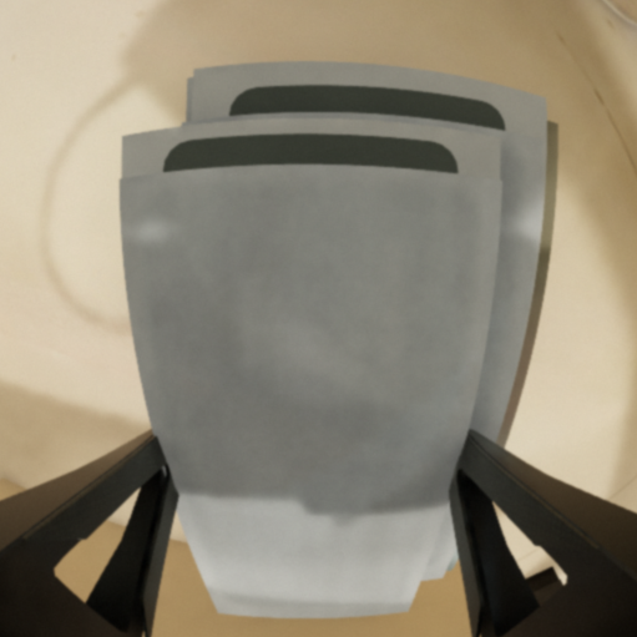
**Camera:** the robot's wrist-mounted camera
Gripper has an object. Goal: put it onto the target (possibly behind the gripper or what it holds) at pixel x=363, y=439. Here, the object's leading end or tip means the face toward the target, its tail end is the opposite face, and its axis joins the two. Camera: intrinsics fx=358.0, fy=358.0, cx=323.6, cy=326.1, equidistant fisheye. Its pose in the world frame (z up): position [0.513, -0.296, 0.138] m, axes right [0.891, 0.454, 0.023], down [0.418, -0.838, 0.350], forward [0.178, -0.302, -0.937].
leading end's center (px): (311, 480)
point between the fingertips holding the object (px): (310, 451)
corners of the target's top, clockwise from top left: (179, 93), (545, 113), (443, 579), (249, 588)
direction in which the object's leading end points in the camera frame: [-0.03, -0.32, 0.95]
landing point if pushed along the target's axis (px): (311, 468)
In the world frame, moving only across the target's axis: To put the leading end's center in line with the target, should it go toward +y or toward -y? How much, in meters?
+y, 0.0157 m
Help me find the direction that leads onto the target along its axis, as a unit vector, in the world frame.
[0.00, 0.00, -1.00]
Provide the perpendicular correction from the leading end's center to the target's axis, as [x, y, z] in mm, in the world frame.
[8.1, 15.7, 0.0]
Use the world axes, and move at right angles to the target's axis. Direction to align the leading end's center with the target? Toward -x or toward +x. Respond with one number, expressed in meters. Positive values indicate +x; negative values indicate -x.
0.0081
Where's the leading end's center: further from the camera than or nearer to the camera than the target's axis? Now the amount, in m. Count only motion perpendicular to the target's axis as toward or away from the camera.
further, 0.0092 m
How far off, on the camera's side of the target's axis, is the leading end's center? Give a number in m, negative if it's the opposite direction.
-0.0092
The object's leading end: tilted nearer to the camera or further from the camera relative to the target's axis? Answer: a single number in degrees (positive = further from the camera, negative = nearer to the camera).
2
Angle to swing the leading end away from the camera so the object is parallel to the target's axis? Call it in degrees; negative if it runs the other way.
-2
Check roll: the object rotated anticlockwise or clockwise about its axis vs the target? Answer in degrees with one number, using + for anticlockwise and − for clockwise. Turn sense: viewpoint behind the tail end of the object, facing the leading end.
-1
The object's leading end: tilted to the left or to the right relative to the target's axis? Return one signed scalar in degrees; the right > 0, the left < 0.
-1
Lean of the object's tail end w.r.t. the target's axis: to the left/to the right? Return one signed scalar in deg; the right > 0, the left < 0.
1
